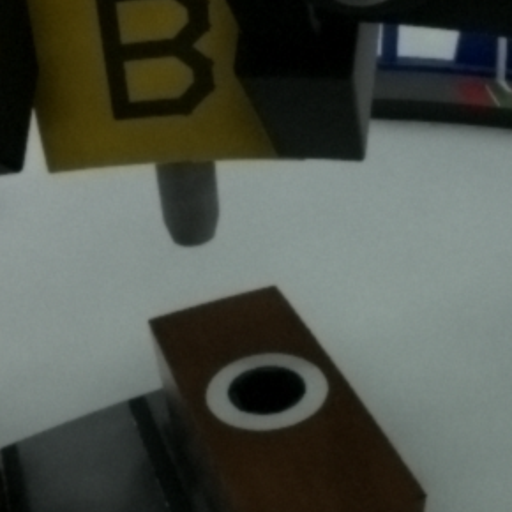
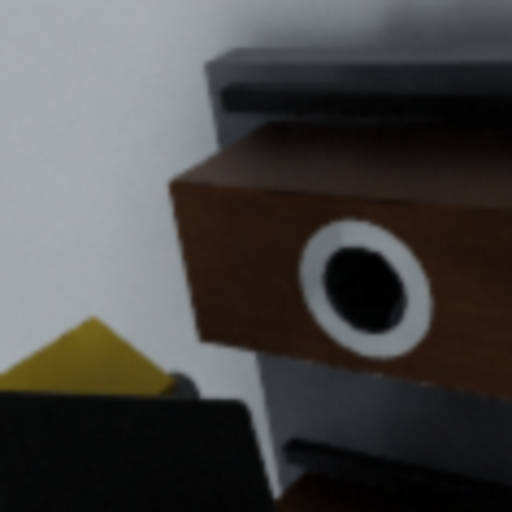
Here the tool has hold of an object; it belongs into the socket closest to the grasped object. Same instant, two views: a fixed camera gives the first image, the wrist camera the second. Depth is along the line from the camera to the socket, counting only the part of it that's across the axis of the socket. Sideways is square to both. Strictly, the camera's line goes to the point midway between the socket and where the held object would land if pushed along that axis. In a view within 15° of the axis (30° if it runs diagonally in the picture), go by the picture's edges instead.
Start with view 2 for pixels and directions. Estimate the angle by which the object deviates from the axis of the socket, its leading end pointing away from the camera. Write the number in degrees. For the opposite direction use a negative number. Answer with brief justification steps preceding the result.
If it were straight, the object would be seen about 50° from end-on
It's seen about 50° from end-on
Its tail end leans 50 - 50 = 0°
Answer: 0

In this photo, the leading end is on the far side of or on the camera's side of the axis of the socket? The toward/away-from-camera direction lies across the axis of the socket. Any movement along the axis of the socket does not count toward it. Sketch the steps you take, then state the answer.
View 2: leading end at (184, 391), socket at (364, 290)
View 1: leading end at (194, 238), socket at (266, 389)
Let g be the gap along the axis, d the offset away from view 2's camera, and s the offset downward in view 2
s ≈ -3.0 mm
In view 2 it looks 18.2 mm out along the axis: 0.66 g + 0.76 d + 0.02 s = 18.2
In view 1 it looks -6.4 mm across the axis (right is positive): -0.82 d - 0.57 s = -6.4
Solving: g = 16.3 mm, d = 9.9 mm
Answer: Far side
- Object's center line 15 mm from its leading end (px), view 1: (179, 113)
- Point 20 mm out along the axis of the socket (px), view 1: (253, 237)
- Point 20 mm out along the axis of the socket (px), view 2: (239, 392)
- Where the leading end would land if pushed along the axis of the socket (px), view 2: (285, 313)
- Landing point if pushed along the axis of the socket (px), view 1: (211, 354)

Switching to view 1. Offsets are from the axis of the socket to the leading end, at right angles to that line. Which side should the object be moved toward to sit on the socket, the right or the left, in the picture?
right

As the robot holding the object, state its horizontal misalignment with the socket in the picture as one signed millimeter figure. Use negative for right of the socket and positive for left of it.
+6.0 mm
